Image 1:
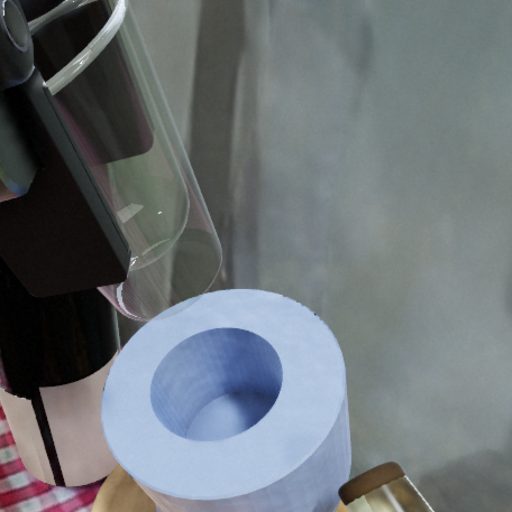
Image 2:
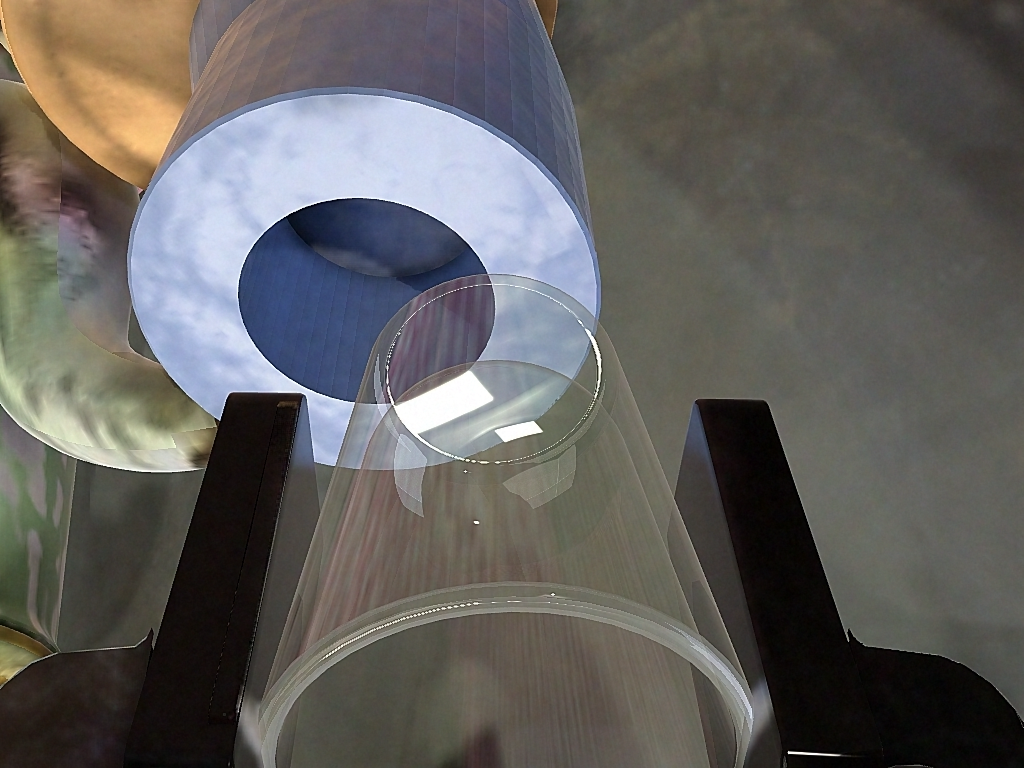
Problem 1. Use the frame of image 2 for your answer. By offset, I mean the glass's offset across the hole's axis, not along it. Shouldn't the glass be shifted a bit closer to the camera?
No
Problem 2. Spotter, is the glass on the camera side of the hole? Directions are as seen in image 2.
Yes
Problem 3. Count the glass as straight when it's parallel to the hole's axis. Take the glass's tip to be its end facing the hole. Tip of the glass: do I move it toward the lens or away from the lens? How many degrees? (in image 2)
Toward the lens, 8°
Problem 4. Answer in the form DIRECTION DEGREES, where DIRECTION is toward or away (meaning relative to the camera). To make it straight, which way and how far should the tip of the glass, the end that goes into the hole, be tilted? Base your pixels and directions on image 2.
toward 8
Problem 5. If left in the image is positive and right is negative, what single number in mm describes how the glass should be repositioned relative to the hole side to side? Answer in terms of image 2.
+16.9 mm
